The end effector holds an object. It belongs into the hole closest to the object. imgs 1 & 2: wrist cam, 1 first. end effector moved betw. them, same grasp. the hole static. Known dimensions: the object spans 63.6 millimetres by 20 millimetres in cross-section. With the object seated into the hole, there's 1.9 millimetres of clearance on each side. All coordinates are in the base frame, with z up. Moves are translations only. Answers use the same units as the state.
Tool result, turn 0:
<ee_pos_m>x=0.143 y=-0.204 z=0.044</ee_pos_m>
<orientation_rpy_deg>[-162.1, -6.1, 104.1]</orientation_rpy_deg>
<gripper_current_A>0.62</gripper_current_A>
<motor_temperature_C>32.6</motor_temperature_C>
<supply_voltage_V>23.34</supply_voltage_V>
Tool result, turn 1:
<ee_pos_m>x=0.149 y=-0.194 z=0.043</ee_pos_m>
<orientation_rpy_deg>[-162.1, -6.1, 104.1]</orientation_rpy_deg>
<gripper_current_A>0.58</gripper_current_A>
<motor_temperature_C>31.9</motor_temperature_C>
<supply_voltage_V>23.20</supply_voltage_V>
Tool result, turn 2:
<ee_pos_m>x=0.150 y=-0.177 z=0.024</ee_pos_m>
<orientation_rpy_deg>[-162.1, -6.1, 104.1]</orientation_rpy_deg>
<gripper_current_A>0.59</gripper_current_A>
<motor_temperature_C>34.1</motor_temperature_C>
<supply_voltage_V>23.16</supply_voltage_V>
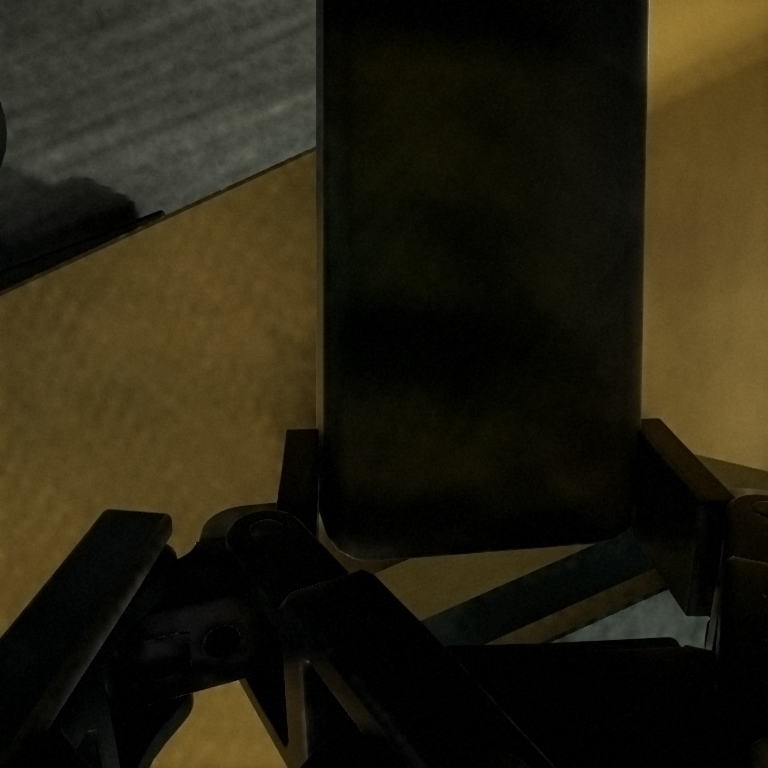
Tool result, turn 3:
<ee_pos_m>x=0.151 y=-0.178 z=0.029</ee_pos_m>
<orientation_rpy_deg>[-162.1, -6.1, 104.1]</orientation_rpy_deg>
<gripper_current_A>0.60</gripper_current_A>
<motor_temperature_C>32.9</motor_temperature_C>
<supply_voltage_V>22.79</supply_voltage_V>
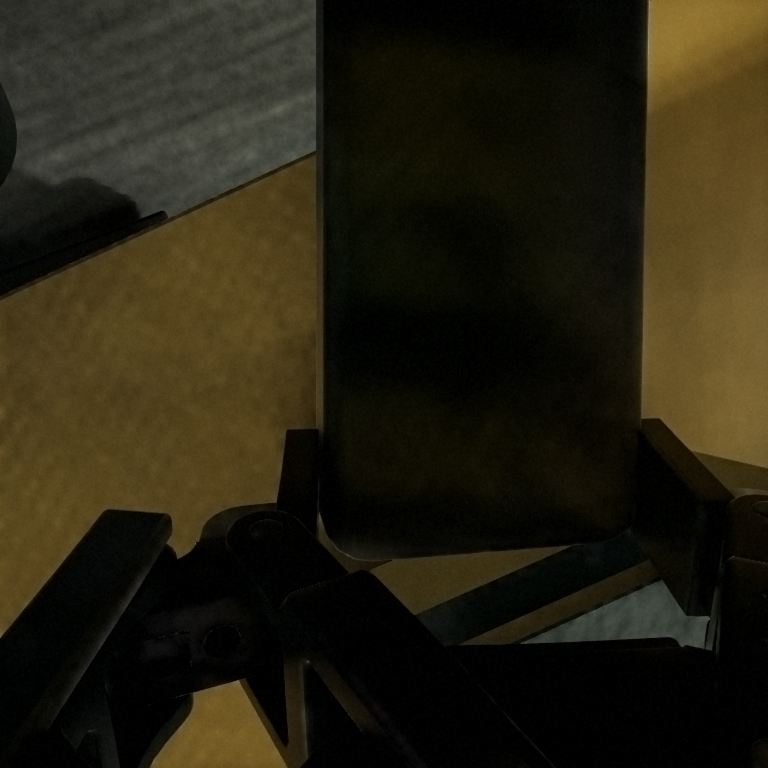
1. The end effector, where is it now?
x=0.151 y=-0.178 z=0.029

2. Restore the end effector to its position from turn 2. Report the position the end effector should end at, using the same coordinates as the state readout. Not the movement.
x=0.150 y=-0.177 z=0.024
